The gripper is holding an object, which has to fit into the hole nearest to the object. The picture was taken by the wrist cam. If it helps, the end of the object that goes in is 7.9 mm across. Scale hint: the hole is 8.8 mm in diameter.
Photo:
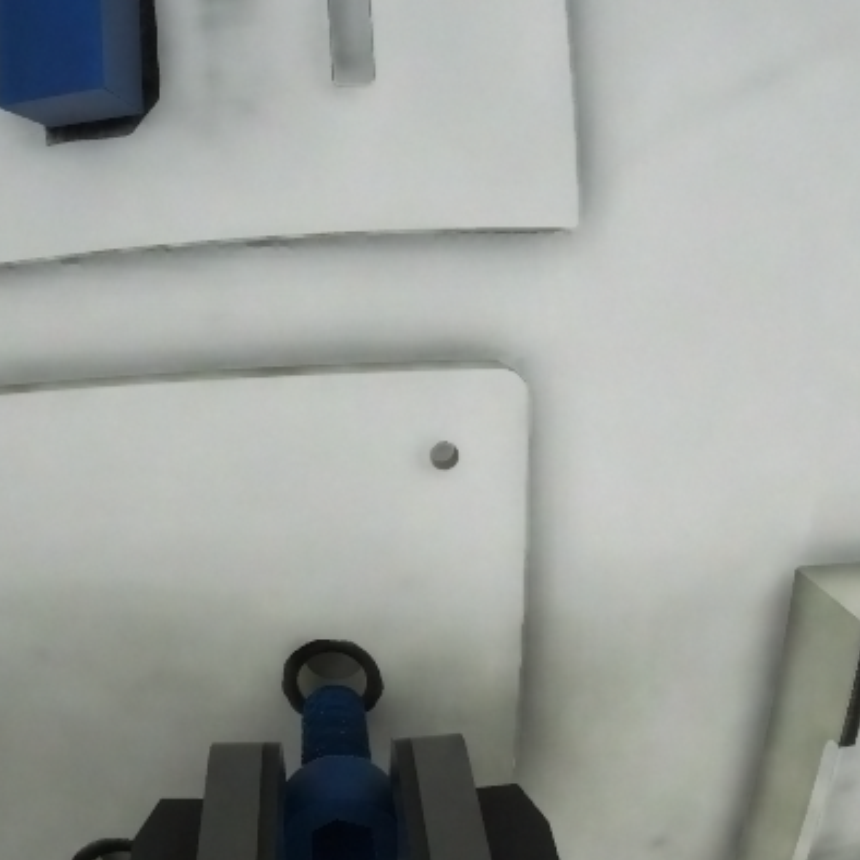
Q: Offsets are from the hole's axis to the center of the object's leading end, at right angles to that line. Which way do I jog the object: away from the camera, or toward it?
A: toward
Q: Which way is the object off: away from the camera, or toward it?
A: away
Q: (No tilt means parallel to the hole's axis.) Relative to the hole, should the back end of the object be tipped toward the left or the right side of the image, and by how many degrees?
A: Toward the left side, 4 degrees
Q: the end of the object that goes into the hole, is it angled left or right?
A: left
